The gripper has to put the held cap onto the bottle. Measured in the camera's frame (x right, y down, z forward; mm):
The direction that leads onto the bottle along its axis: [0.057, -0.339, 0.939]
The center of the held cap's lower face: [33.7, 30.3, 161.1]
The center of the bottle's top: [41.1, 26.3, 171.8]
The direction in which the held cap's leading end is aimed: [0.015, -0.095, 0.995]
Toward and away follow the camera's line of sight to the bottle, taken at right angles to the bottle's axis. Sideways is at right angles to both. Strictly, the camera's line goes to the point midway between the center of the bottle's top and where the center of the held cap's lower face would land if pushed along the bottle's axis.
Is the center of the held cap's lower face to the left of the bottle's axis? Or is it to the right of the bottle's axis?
left
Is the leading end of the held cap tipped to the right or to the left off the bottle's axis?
left
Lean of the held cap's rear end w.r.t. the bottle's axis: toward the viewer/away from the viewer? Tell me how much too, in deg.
toward, 13°
